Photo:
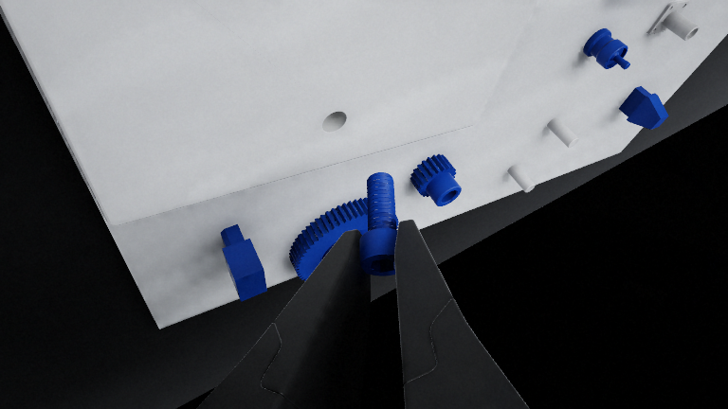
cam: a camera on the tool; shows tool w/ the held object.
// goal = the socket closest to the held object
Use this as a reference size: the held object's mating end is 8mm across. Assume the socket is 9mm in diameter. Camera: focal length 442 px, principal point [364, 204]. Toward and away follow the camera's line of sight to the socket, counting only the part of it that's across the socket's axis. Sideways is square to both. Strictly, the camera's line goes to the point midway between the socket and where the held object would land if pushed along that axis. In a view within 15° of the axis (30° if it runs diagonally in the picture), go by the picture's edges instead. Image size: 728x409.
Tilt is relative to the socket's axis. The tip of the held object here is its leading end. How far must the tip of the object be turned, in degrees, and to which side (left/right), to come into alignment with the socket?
25 degrees, left
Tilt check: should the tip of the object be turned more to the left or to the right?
left
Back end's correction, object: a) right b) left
a
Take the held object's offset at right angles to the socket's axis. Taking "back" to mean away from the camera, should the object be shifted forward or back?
back
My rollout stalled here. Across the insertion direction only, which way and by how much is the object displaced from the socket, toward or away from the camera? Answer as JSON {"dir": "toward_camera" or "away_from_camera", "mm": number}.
{"dir": "toward_camera", "mm": 4.7}
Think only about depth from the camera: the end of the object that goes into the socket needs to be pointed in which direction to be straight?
Toward the camera
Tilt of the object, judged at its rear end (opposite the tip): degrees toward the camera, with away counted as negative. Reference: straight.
13°
